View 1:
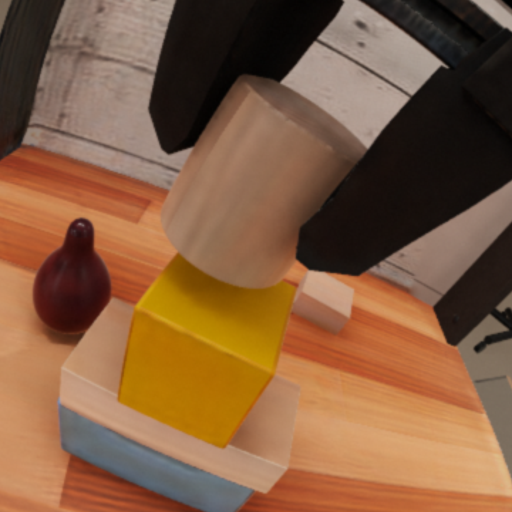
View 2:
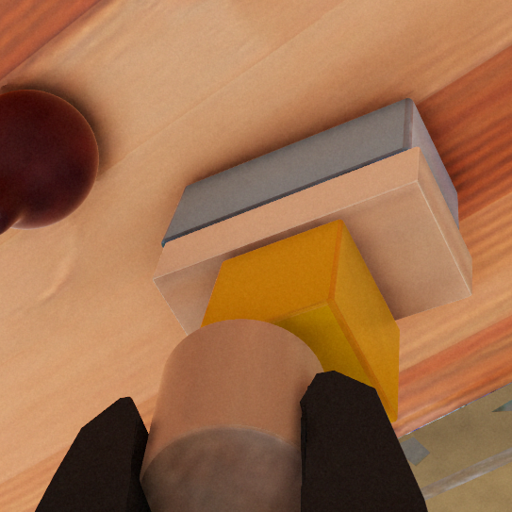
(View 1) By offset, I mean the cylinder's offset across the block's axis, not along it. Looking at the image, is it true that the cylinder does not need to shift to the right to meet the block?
No
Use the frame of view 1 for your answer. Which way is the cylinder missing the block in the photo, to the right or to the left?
It's missing it to the left.
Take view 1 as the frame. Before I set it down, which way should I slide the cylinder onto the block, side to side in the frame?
Right
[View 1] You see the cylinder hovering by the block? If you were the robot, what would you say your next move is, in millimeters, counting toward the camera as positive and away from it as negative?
+7.6 mm
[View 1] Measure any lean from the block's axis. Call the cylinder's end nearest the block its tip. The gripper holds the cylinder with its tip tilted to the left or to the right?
The tip is tilted to the left.
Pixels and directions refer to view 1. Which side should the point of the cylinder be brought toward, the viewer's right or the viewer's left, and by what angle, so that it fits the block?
The viewer's right, 6.2°
